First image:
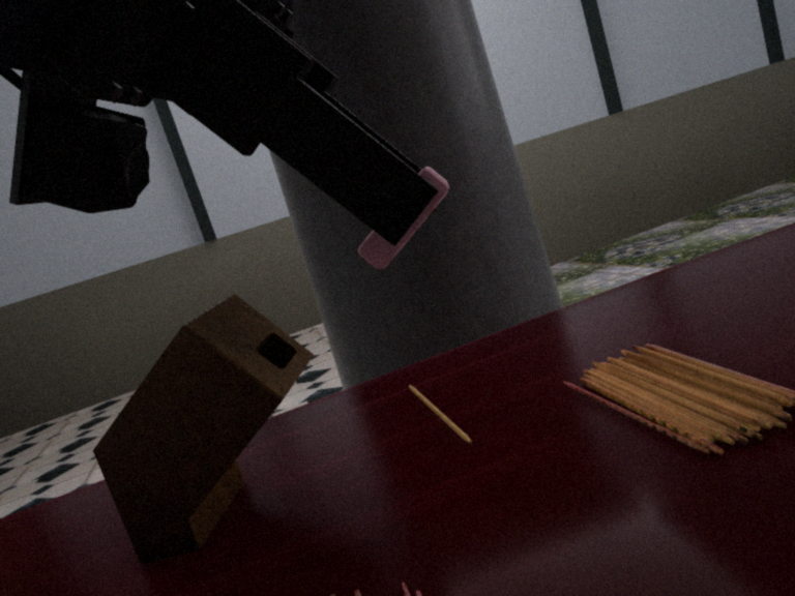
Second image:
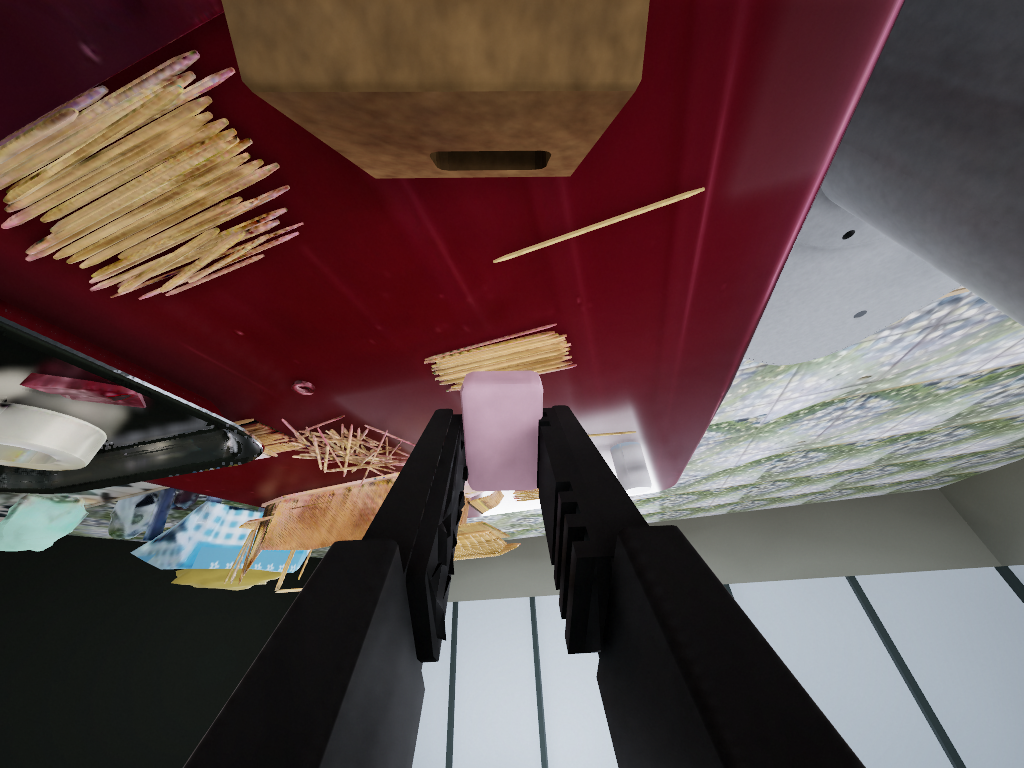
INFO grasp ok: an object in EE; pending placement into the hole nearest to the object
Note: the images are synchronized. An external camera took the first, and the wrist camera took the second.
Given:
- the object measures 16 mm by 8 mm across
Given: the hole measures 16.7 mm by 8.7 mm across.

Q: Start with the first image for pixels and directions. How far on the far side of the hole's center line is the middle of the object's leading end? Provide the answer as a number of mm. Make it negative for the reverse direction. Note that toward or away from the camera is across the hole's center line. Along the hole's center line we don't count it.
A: 0
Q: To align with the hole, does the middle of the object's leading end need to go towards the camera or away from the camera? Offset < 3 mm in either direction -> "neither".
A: neither
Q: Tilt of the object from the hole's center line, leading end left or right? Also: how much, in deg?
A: 1 degree left
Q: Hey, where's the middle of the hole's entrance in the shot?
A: (277, 350)
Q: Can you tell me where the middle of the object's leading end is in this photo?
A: (371, 257)
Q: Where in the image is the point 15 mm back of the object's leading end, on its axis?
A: (409, 210)
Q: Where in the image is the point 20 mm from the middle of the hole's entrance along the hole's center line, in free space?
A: (322, 291)
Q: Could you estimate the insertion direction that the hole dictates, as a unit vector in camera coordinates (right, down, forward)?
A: [-0.61, 0.76, 0.22]
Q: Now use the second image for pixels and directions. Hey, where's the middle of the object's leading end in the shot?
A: (501, 375)
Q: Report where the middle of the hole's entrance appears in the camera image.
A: (491, 161)
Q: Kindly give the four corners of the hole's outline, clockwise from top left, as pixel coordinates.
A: (426, 151), (553, 150), (544, 169), (439, 170)
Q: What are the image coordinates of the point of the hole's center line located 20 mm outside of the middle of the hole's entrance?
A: (496, 303)
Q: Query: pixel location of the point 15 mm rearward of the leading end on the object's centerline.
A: (503, 440)
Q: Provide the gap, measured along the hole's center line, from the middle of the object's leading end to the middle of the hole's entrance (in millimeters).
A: 34
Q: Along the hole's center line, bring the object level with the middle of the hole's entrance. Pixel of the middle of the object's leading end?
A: (495, 170)
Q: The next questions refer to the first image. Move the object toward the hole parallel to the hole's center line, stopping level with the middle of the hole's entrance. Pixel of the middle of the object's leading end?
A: (291, 359)
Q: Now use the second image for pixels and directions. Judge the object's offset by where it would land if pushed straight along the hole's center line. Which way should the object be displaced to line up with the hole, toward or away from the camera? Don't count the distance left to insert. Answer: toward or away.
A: toward
